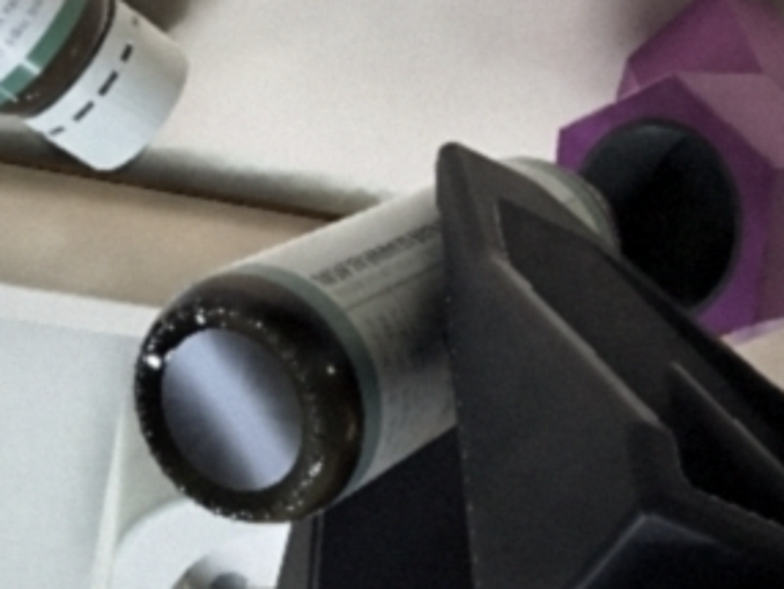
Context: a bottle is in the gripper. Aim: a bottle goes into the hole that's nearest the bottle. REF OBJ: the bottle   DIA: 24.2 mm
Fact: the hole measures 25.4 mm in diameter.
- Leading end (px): (562, 237)
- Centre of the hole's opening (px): (652, 222)
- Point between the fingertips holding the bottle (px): (438, 243)
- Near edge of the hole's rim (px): (734, 214)
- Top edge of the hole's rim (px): (643, 127)
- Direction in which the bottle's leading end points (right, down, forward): [0.42, -0.24, 0.88]
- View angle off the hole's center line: 34°
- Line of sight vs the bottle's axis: 29°
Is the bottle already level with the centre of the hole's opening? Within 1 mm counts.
No
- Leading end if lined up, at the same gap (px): (564, 231)
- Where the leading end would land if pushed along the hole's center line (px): (650, 227)
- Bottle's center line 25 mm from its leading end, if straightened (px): (430, 250)
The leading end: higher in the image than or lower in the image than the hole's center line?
Lower
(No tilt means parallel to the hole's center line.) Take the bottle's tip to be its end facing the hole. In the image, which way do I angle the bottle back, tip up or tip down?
Tip down
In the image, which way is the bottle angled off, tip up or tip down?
Tip up
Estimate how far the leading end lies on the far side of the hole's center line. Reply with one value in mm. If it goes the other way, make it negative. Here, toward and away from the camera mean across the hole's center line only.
0.4
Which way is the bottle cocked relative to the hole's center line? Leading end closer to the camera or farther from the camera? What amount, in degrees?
10° farther
